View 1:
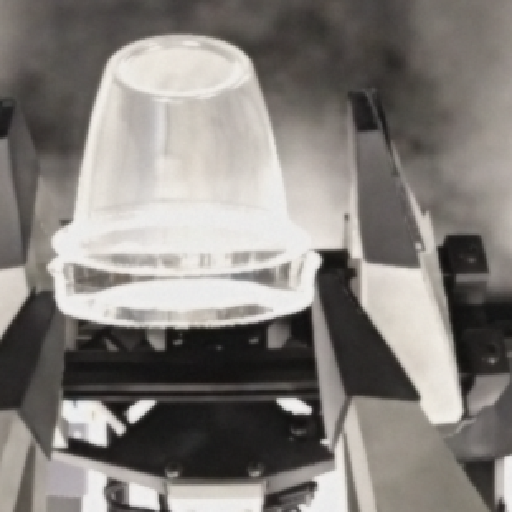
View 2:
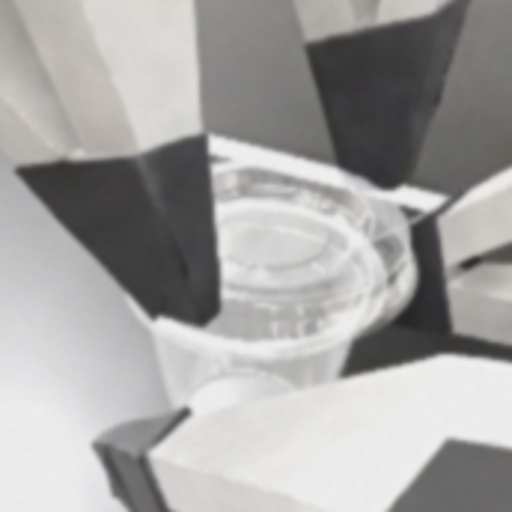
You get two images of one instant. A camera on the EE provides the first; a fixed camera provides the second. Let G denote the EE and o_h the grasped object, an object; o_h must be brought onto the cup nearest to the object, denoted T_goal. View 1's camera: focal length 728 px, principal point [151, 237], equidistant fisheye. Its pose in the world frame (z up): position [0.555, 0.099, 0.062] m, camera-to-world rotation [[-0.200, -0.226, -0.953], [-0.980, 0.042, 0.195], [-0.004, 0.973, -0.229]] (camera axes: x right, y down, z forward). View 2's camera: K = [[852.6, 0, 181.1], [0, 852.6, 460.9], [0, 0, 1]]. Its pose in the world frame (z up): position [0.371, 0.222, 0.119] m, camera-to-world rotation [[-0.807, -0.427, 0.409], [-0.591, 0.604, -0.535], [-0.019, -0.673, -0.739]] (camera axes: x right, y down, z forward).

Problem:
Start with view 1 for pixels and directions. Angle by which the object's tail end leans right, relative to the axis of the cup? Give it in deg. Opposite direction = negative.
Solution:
1
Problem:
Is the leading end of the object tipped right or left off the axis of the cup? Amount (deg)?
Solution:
1° left
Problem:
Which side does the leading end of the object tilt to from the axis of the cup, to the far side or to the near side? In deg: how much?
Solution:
1° to the far side
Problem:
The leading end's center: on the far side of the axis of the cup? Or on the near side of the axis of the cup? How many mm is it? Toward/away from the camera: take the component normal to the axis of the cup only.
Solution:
2 mm to the far side
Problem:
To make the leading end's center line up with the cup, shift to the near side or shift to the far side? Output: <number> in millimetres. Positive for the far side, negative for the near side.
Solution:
-2
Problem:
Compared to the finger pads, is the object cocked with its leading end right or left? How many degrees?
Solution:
0°
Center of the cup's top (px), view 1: [180, 252]
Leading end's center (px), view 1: [184, 269]
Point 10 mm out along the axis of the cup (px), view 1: [181, 310]
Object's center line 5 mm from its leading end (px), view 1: [185, 297]
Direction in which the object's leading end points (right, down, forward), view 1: [-0.02, -0.97, 0.24]
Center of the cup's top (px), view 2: [254, 268]
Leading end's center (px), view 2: [268, 260]
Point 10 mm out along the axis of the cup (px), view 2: [257, 215]
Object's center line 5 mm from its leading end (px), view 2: [270, 233]
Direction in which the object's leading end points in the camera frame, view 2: [0.01, 0.69, 0.72]
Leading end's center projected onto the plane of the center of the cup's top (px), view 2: [267, 272]
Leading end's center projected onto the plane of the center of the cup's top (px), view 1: [184, 255]
